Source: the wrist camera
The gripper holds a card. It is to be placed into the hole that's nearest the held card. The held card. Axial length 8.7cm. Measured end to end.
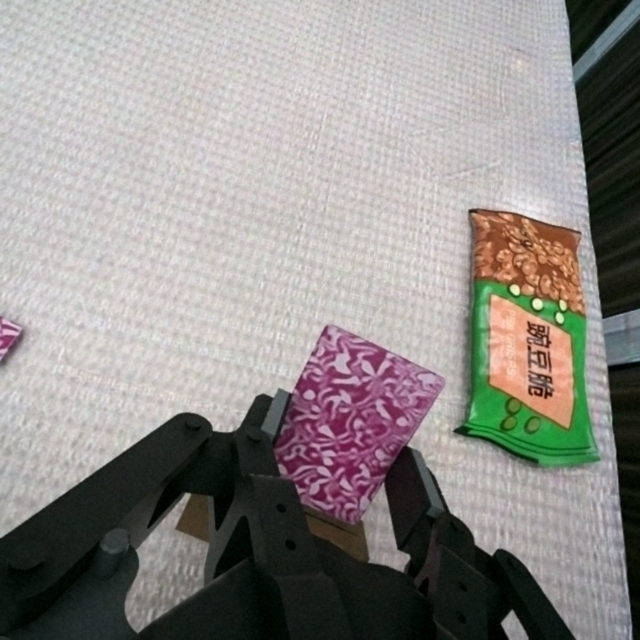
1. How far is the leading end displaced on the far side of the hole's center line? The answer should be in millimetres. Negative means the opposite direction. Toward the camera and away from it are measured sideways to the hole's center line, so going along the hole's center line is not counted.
2.5
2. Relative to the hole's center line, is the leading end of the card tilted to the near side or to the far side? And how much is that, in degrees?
far side, 5°
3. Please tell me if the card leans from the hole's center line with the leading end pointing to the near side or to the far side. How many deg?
far side, 5°
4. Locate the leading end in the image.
(302, 504)
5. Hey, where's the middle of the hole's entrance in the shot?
(290, 506)
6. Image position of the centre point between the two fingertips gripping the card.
(339, 439)
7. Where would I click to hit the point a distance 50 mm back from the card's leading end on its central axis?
(348, 421)
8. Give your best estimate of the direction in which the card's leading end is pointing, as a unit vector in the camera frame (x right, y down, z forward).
[-0.43, 0.87, 0.24]
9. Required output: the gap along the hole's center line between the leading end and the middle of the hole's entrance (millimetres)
2.5 mm
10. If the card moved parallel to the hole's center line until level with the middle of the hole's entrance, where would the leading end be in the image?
(300, 508)
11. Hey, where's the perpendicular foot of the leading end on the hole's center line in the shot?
(292, 502)
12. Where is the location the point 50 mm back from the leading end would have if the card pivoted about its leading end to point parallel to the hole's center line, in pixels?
(348, 416)
